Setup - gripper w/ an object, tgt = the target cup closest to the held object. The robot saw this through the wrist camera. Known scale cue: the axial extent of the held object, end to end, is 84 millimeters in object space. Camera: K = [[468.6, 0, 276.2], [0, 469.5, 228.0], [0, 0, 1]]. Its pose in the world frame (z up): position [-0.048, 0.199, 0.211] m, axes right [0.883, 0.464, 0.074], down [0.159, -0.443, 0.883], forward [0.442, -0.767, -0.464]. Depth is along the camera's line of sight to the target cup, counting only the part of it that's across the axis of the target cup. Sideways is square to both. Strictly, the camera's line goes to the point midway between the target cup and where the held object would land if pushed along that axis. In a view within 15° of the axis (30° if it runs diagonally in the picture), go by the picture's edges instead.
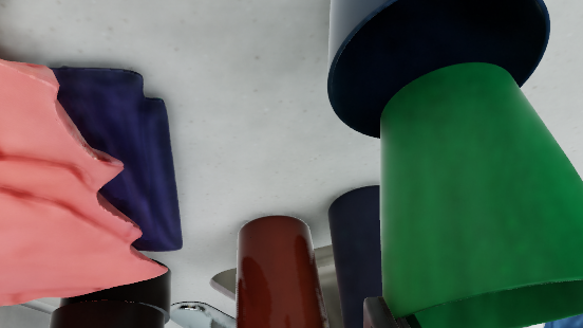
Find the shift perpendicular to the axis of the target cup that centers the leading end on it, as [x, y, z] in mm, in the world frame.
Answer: [-13.4, 9.0, 0.0]

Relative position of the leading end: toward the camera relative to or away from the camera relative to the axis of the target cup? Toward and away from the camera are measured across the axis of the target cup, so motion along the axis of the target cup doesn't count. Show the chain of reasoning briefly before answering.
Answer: Leading end at [444, 107], target cup at [433, 73]
Gap along the axis ≈ 4.5 mm
Pushed straight in, it lands at [441, 99]
Its miss has a component of 27.0 px away from the camera
Scale that way ≈ 1.67 px/mm
Offset = 27.0 / 1.67 = 16.2 mm
Answer: Away

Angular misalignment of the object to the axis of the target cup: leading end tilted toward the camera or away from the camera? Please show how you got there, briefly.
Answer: If it were straight, the object would be seen about 53° from end-on
It's seen about 57° from end-on
Its rear end leans 57 - 53 = 4° away from the camera, so its leading end points toward the camera
Answer: Toward
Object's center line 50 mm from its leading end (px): [477, 221]
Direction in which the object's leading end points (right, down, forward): [-0.10, -0.92, 0.39]
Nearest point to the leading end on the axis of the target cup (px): [436, 82]
